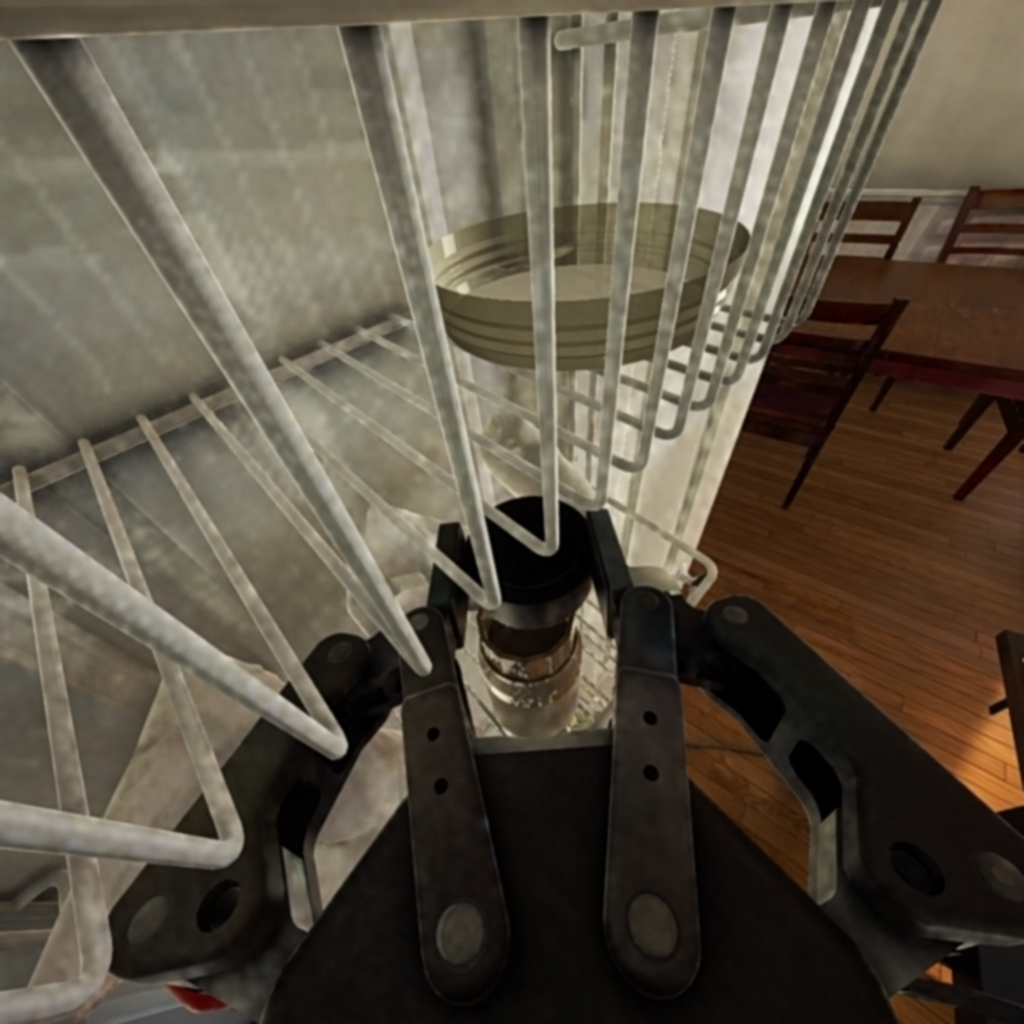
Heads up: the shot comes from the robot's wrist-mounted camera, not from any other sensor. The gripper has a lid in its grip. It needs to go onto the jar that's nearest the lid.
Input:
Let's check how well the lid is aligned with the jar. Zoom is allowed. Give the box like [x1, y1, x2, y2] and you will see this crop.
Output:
[460, 470, 700, 710]
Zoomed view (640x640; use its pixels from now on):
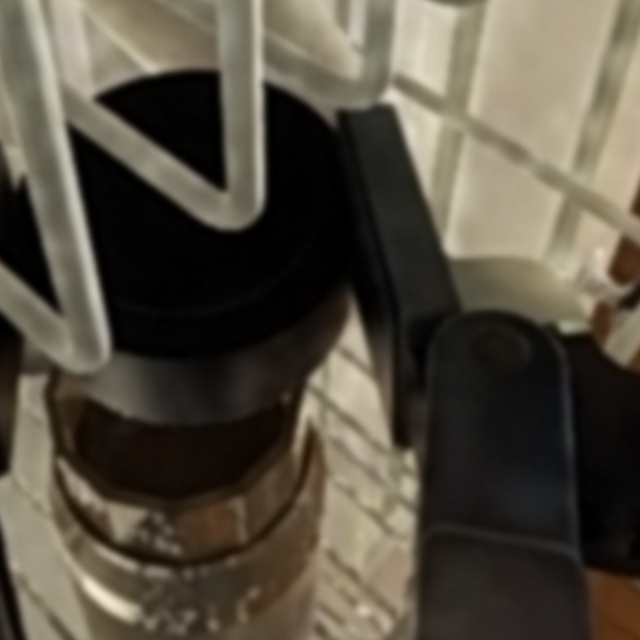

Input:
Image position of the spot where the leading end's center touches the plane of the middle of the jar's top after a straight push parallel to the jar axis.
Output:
[200, 349]

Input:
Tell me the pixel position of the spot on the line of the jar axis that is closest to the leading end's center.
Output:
[160, 313]

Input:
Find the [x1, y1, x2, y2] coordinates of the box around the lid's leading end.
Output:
[34, 148, 354, 425]

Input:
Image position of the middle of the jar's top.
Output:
[172, 386]

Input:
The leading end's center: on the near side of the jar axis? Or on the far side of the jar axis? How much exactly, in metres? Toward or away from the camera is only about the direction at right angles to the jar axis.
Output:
far side, 0.0056 m

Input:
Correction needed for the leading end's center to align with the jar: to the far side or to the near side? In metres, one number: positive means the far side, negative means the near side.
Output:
-0.0056

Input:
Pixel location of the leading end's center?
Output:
[191, 274]

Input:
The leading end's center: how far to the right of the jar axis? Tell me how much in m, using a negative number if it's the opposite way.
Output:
0.0050

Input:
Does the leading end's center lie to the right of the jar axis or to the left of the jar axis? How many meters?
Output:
right, 0.0050 m

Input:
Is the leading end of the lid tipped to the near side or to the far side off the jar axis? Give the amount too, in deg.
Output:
far side, 4°
